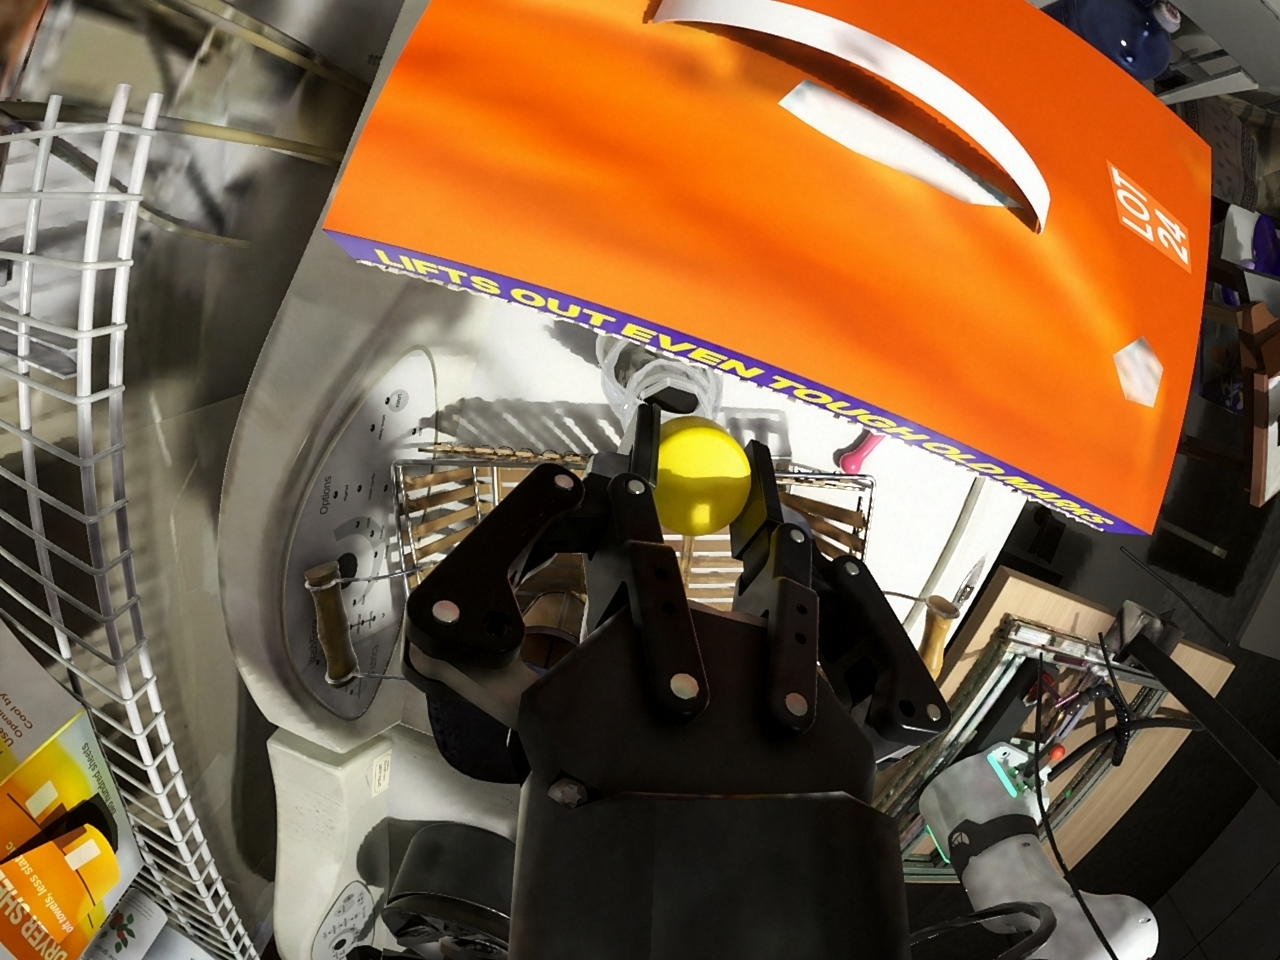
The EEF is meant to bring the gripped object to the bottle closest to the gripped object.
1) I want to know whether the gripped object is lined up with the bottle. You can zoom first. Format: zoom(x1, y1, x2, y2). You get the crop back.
zoom(530, 330, 760, 560)
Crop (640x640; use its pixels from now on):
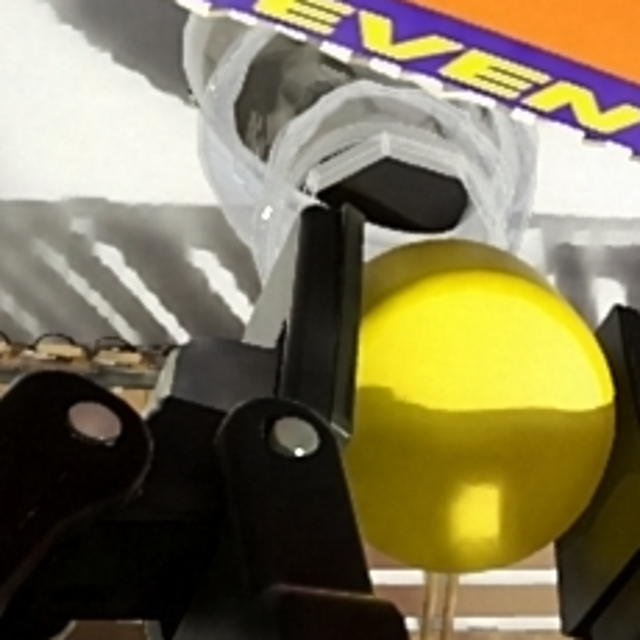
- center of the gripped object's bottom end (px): x=443, y=387
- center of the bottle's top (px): x=395, y=256
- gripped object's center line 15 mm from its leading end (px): x=469, y=425
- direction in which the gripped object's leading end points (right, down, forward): [-0.11, -0.30, 0.95]
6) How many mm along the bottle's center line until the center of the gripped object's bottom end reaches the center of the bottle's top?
Unclear from nearly end-on: about 16 to 39 mm. A side view would settle it.
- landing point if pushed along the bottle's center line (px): x=431, y=318
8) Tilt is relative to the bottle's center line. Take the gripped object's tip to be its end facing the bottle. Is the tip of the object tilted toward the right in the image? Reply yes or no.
no
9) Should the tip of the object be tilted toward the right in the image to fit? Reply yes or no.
yes
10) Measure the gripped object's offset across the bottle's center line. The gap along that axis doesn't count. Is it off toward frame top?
No
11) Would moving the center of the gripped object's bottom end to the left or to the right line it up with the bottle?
left
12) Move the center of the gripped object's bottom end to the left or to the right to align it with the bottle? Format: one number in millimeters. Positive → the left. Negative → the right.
+5
